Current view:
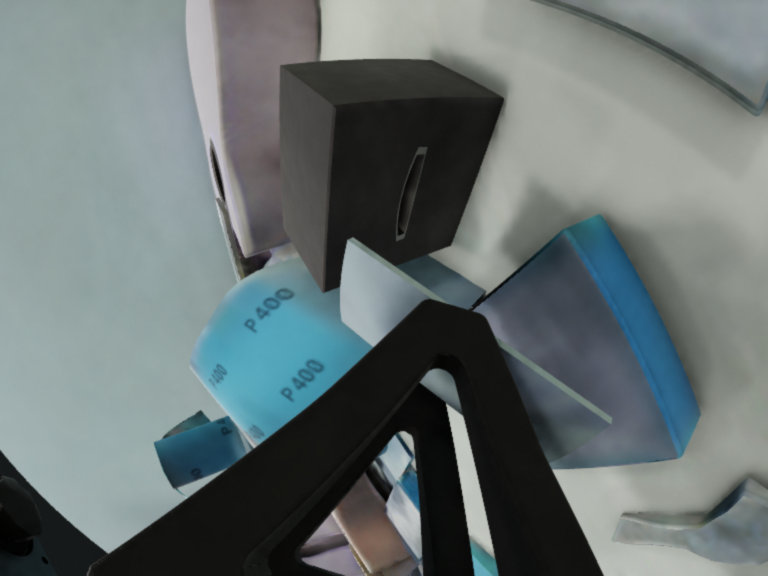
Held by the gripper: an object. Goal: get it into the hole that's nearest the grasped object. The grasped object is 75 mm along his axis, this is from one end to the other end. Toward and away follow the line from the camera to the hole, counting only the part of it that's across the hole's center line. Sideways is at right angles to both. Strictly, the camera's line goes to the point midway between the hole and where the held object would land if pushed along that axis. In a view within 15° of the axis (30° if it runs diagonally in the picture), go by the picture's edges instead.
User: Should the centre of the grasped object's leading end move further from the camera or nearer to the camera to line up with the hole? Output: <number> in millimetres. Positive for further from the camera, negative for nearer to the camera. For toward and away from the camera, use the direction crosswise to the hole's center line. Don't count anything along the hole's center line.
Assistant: 17.0
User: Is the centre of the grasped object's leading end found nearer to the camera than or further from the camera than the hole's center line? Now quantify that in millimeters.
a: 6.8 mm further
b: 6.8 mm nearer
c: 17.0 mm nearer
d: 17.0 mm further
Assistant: c
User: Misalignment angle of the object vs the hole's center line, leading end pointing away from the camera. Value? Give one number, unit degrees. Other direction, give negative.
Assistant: -9
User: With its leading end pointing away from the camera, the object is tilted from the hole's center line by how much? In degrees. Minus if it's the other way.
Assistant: -9
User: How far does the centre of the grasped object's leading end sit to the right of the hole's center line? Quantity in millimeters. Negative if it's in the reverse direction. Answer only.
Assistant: -32.8
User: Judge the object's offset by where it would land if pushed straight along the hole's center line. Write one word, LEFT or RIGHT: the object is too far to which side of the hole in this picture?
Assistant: LEFT
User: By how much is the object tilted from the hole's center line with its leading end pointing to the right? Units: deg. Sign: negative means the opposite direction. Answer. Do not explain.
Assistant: -15
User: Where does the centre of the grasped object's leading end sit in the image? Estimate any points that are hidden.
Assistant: (344, 285)
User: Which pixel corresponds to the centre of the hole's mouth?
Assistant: (407, 198)
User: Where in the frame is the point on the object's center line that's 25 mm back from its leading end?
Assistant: (414, 337)
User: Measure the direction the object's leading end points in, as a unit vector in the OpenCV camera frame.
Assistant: [-0.76, -0.55, 0.35]
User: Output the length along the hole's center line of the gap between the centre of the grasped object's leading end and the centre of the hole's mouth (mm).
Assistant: 22.1 mm
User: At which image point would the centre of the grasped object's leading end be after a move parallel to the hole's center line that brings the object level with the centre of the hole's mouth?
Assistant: (311, 236)
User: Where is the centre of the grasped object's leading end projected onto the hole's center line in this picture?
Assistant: (446, 237)
